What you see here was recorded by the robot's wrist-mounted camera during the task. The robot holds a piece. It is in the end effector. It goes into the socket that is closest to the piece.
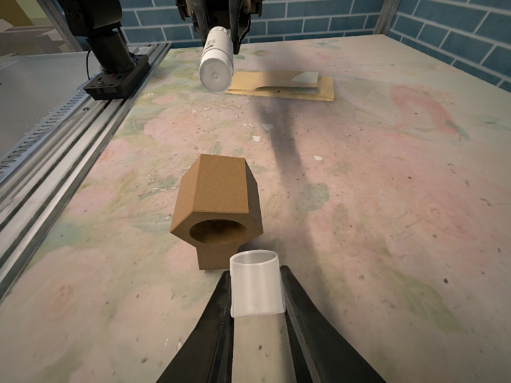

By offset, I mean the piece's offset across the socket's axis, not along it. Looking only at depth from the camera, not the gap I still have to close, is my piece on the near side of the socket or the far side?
It's on the far side.

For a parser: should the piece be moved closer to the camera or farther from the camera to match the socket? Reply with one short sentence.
It should be moved closer to the camera.

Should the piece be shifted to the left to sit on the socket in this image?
Yes

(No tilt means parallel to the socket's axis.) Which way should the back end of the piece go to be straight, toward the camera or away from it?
Toward the camera, by 2°.

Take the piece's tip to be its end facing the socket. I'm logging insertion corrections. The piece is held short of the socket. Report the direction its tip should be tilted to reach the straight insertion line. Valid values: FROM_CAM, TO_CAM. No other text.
FROM_CAM

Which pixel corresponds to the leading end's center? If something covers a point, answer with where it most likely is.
(254, 257)

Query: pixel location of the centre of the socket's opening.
(219, 233)

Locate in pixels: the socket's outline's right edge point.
(247, 231)

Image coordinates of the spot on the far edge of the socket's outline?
(221, 244)

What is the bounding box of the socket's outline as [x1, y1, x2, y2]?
[189, 219, 247, 244]

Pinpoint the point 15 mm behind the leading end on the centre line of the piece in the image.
(256, 289)

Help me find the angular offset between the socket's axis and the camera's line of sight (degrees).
65 degrees

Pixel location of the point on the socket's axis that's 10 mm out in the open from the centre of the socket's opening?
(218, 251)

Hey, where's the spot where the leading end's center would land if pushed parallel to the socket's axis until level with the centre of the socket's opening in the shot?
(252, 234)

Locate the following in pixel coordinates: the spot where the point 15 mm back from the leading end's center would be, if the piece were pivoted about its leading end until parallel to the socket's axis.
(256, 288)
